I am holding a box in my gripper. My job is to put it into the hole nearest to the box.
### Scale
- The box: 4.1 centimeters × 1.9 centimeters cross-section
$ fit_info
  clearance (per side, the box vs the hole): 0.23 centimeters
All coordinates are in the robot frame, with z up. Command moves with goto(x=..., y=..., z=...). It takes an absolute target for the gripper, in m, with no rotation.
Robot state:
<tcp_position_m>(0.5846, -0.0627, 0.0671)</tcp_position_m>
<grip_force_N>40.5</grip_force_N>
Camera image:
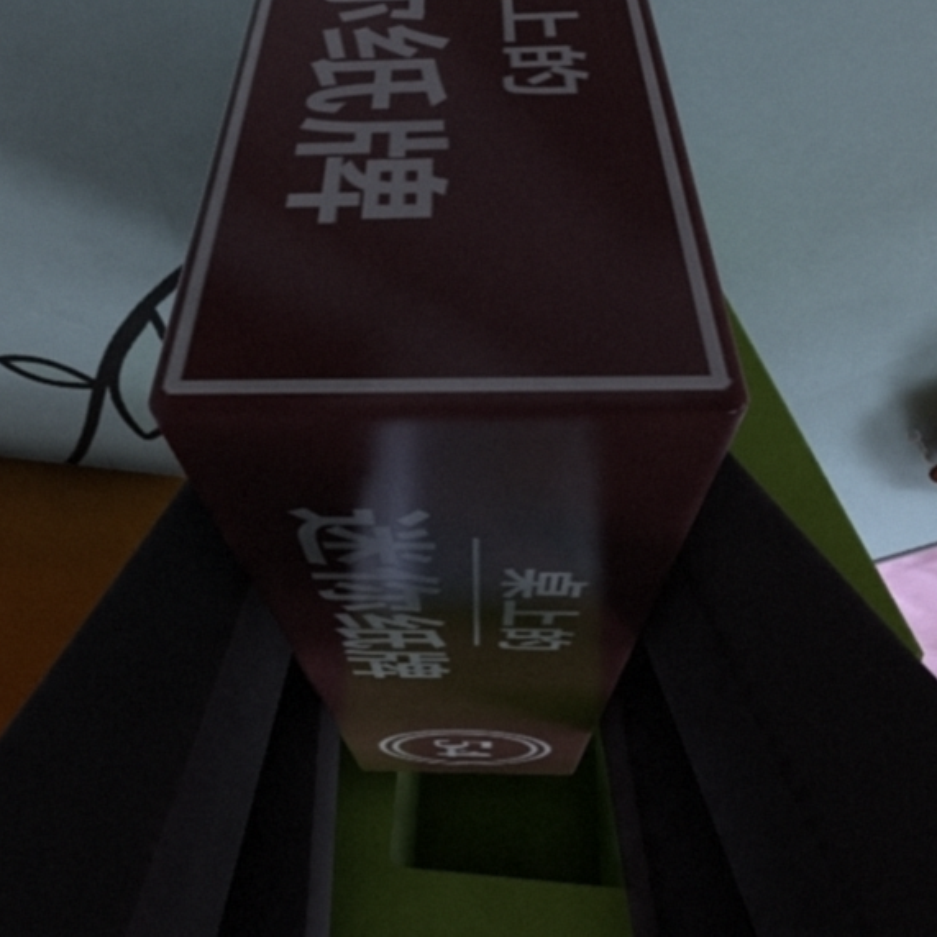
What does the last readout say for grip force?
40.5 N
